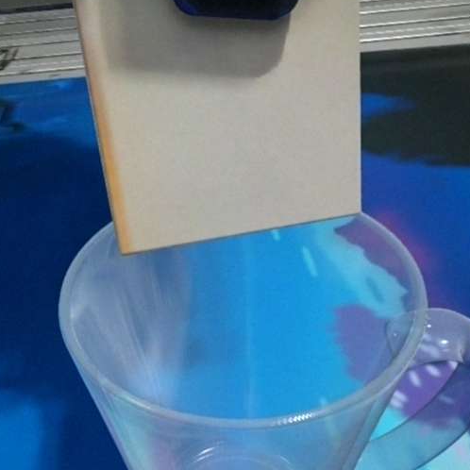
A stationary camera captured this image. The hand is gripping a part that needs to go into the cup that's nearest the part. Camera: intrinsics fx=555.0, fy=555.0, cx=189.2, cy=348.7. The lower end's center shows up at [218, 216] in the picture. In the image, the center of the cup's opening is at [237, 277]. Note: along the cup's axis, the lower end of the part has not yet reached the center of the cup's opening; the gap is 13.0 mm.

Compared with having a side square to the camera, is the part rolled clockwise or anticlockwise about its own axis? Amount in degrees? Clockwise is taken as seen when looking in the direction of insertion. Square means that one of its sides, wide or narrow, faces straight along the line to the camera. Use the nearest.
Anticlockwise, 11°

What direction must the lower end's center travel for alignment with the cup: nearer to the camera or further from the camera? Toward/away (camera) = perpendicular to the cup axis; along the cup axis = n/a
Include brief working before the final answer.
Lower end at [218, 216], cup at [237, 277]
Gap along the axis ≈ 13.0 mm
Pushed straight in, it lands at [219, 258]
Its miss has a component of 19.7 px further from the camera
Scale that way ≈ 2.47 px/mm
Offset = 19.7 / 2.47 = 8.0 mm
So: Nearer

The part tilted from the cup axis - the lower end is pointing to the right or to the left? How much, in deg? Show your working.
Lower end at [218, 216]
30 mm back along its center line: [202, 81]
If it were straight, that would be at [214, 90]
The difference has a component of 13.2 px to the left
At about 4.68 px/mm, that's 13.2 / 4.68 = 2.8 mm
Its tail end leans asin(2.8 / 30) = 5° that way, so its lower end points to the right
So: Right, 5°

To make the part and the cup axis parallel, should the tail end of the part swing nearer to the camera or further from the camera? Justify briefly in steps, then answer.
If it were straight, the part would be seen about 56° from end-on
It's seen about 80° from end-on
Its tail end leans 80 - 56 = 24° further from the camera, so its lower end points nearer to the camera
So: Nearer
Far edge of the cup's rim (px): [234, 186]
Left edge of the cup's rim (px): [68, 282]
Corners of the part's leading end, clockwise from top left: [111, 217], [284, 188], [362, 214], [120, 257]
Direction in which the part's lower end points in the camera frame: [0.14, 0.91, 0.40]
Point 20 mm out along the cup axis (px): [237, 208]
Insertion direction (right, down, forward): [0.06, 0.68, 0.73]
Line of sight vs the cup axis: 50°
